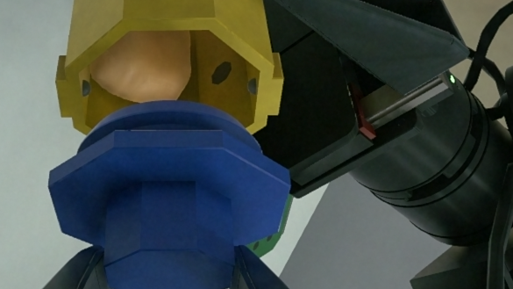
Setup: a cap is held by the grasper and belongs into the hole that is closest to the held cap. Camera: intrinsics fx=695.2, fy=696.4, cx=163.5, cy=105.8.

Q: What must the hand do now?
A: Tilt the cap's back end 8° toward the camera, pivoting on its leading end. Then push it straight in.

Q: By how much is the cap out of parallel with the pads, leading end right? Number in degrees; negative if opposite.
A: 0

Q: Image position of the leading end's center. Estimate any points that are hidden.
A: (169, 148)

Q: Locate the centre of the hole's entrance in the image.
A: (169, 98)

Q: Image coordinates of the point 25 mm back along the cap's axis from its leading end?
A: (169, 258)

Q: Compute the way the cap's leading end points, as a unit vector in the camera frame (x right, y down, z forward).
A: [0.00, -0.80, 0.60]

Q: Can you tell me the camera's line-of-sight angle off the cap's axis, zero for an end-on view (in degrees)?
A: 57°

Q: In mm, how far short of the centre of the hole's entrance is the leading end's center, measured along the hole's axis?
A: 15.3 mm

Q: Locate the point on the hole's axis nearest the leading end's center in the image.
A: (170, 149)
